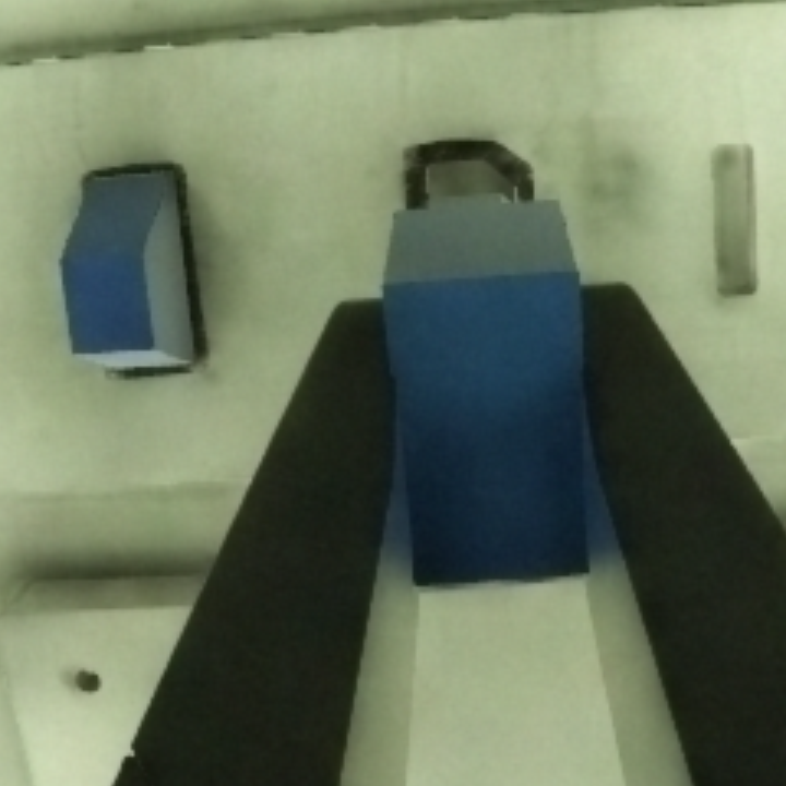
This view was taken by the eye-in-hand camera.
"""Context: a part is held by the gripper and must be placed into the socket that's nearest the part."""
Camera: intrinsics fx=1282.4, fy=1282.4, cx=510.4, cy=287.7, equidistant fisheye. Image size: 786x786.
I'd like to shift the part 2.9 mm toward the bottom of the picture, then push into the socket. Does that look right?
No. Swing the part's tail end 6° toward the top of the picture, pivoting on its leading end. Then make that move, and push it straight in.
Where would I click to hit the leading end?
[484, 293]
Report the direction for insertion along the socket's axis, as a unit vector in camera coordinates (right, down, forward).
[-0.05, -0.23, 0.97]
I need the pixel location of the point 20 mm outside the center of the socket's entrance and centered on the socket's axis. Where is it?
[482, 284]
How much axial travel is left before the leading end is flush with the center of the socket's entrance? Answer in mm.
Can't tell exactly from nearly end-on: probably 26 to 41 mm. A look from the side would help.
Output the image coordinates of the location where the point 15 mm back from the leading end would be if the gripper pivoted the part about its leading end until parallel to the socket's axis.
[491, 342]
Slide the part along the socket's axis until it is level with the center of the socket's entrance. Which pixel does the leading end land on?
[473, 217]
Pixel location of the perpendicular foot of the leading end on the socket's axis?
[488, 327]
